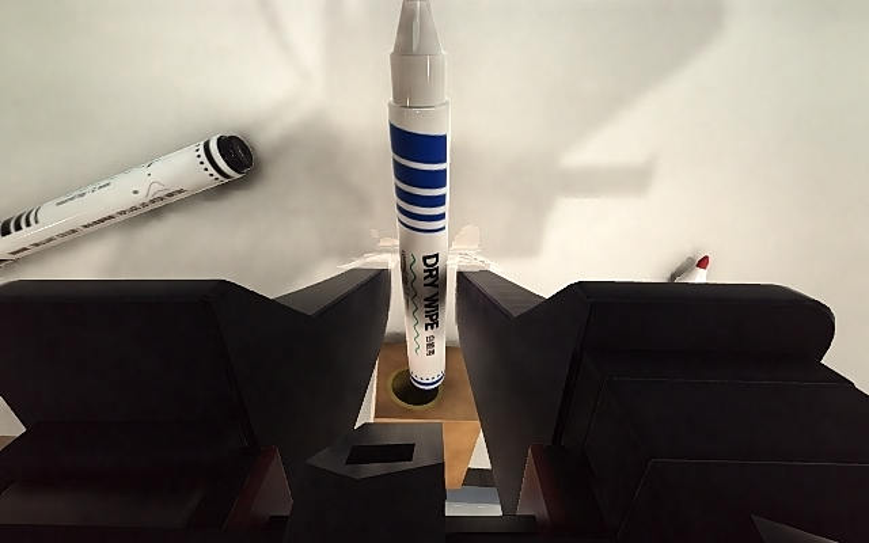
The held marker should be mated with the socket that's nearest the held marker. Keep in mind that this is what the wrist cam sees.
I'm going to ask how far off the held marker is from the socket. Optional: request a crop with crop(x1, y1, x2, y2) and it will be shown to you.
crop(360, 240, 560, 440)
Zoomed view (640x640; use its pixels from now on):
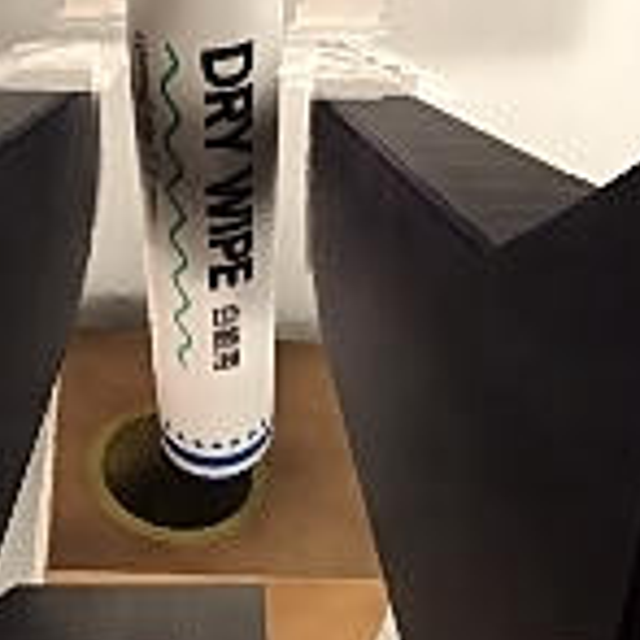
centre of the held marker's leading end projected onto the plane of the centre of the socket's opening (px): (211, 470)

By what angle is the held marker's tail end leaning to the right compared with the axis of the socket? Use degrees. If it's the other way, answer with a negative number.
-8.3
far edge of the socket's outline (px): (189, 415)
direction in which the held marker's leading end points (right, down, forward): [0.00, 0.78, 0.63]
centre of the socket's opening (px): (177, 467)
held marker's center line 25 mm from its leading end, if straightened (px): (248, 302)

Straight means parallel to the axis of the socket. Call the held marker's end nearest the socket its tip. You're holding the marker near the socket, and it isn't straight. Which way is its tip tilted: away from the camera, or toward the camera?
away

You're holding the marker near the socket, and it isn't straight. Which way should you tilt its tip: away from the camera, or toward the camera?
toward
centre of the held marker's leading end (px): (216, 446)
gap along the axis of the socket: 4.5 mm

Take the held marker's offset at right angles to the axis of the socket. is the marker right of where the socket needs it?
yes

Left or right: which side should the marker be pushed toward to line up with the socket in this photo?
left
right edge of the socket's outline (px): (251, 484)
